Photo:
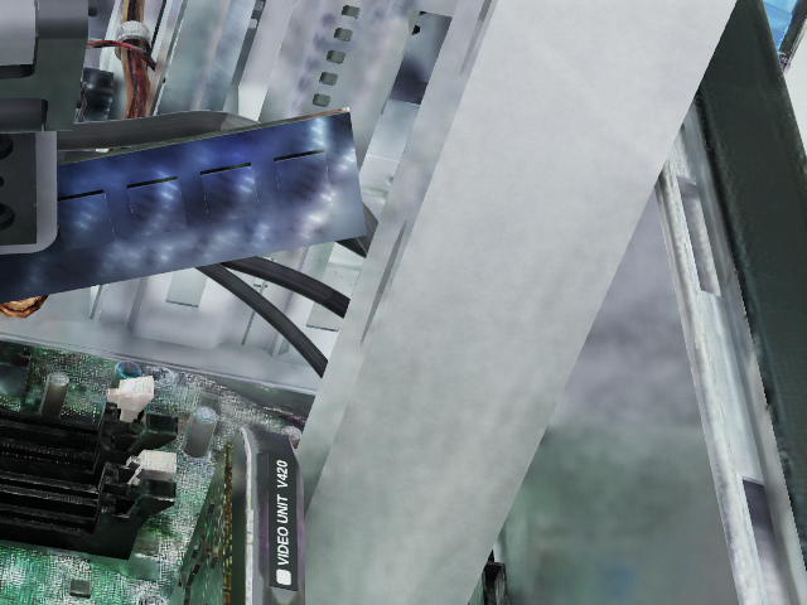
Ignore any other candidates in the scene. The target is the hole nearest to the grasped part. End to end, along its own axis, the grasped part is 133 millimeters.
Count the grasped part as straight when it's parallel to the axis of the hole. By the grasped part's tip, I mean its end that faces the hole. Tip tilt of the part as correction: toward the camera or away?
As correction, the tip should be tilted 8° away from the camera.
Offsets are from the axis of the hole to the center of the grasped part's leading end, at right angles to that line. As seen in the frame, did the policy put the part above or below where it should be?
Above
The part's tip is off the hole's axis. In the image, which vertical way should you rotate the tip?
Down
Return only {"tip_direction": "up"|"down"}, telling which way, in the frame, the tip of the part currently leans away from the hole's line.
{"tip_direction": "up"}
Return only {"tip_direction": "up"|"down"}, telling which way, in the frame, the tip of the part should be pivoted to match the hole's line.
{"tip_direction": "down"}
